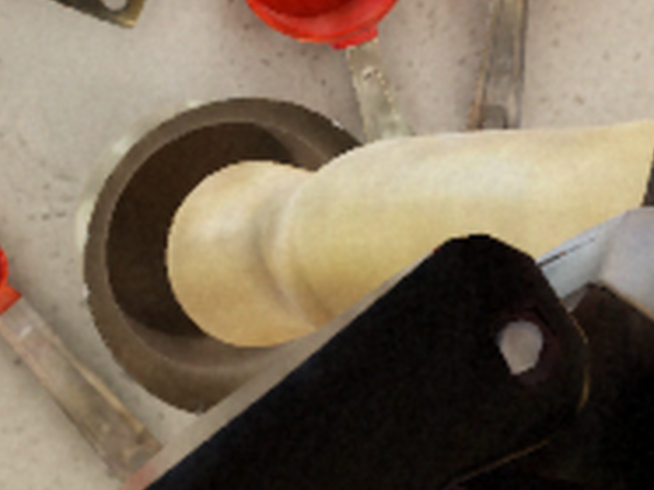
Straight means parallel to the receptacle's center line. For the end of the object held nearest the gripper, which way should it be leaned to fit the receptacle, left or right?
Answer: left
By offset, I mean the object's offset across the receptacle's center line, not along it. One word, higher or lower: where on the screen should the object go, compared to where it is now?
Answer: lower
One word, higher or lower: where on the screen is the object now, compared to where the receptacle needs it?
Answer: higher
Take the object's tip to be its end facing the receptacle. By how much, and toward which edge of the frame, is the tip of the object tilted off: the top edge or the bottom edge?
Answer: 4° toward the bottom edge
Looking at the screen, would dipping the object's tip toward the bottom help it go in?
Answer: No
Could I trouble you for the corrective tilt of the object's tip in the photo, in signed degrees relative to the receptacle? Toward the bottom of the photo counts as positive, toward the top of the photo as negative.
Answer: -4°
